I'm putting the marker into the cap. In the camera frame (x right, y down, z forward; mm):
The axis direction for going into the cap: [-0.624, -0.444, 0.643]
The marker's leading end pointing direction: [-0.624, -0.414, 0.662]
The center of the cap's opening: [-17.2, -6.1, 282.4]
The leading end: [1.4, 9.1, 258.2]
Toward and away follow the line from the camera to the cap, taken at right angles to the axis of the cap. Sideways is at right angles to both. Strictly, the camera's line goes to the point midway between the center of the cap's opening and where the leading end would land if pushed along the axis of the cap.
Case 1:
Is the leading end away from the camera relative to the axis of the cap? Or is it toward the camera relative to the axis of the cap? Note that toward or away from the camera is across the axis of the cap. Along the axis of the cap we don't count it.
Toward

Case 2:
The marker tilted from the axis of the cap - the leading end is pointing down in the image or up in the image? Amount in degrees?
1° down

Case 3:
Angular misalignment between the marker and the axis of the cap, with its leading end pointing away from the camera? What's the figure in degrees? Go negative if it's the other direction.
2
